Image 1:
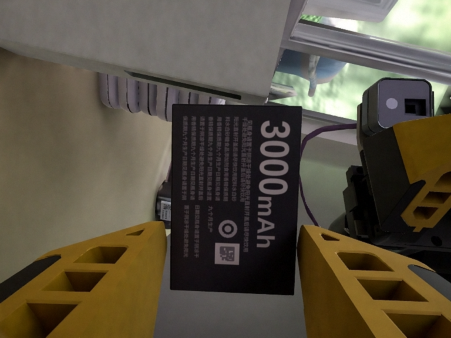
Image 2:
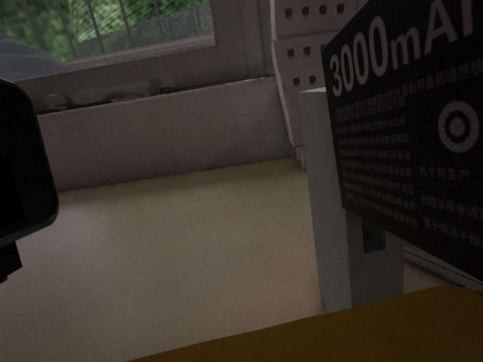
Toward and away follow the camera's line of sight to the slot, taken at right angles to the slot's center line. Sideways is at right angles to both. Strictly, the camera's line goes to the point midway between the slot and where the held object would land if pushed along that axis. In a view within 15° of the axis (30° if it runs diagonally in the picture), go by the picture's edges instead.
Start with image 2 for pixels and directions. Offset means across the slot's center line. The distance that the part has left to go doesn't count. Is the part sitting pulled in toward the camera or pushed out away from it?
Pulled in toward the camera, 24.4 mm.
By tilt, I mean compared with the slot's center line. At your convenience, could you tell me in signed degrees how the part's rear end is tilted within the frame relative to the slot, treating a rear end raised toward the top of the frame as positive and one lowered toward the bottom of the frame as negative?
+9°
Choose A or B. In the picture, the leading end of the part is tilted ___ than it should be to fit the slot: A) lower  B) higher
A
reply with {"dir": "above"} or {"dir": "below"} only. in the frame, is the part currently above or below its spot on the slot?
{"dir": "above"}
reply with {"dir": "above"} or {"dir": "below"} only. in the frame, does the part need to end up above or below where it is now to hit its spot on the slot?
{"dir": "below"}
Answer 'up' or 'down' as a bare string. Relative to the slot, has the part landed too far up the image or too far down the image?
up
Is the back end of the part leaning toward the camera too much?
Yes
